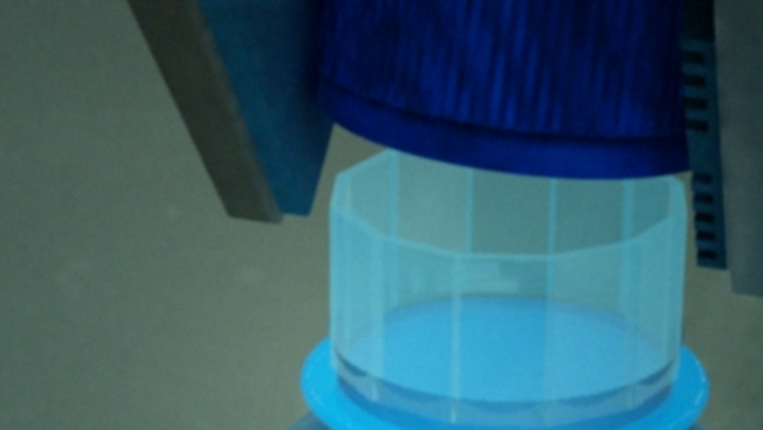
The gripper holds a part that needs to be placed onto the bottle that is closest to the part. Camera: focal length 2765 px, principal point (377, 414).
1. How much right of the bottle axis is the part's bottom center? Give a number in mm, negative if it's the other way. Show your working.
Bottom at (519, 125), bottle at (508, 194)
Gap along the axis ≈ 5.5 mm
Pushed straight on, it lands at (518, 177)
Its miss has a component of 9.5 px right
Scale that way ≈ 10.02 px/mm
Offset = 9.5 / 10.02 = 0.9 mm
=> 0.9
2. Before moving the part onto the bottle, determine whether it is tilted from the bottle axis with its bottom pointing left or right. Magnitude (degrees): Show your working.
Bottom at (519, 125)
10 mm back along its center line: (531, 26)
If it were straight, that would be at (522, 28)
The difference has a component of 9.7 px right
At about 10.17 px/mm, that's 9.7 / 10.17 = 1.0 mm
Its upper end leans asin(1.0 / 10) = 6° that way, so its bottom points left
=> Left, 6°
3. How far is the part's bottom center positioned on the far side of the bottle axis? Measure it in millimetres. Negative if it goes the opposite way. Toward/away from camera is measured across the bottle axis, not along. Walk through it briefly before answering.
Bottom at (519, 125), bottle at (508, 194)
Gap along the axis ≈ 5.5 mm
Pushed straight on, it lands at (518, 177)
Its miss has a component of 16.9 px farther from the camera
Scale that way ≈ 3.44 px/mm
Offset = 16.9 / 3.44 = 4.9 mm
=> 4.9
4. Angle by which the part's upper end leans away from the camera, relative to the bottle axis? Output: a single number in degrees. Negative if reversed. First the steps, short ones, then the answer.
Bottom at (519, 125)
10 mm back along its center line: (531, 26)
If it were straight, that would be at (522, 28)
The difference has a component of 2.5 px farther from the camera
At about 2.96 px/mm, that's 2.5 / 2.96 = 0.8 mm
Its upper end leans asin(0.8 / 10) = 5° that way, so its bottom points closer to the camera
=> 5
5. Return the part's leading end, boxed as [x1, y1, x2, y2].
[319, 74, 721, 183]
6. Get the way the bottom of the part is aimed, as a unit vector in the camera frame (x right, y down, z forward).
[-0.10, 0.93, 0.34]
